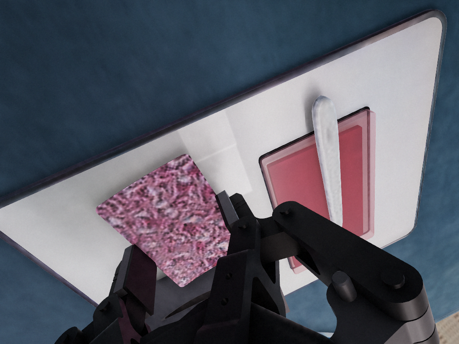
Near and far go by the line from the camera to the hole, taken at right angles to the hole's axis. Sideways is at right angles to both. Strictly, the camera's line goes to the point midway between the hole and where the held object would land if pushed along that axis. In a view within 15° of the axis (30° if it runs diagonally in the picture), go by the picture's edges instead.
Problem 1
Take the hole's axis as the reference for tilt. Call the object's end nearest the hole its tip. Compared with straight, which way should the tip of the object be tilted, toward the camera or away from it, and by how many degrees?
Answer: Away from the camera, 4°
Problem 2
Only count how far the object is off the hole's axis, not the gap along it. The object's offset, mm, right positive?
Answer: 18.9 mm
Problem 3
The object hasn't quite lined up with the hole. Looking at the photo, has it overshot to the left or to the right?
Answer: It has overshot to the right.
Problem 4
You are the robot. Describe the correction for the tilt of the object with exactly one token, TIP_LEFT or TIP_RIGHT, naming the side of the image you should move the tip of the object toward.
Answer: TIP_LEFT
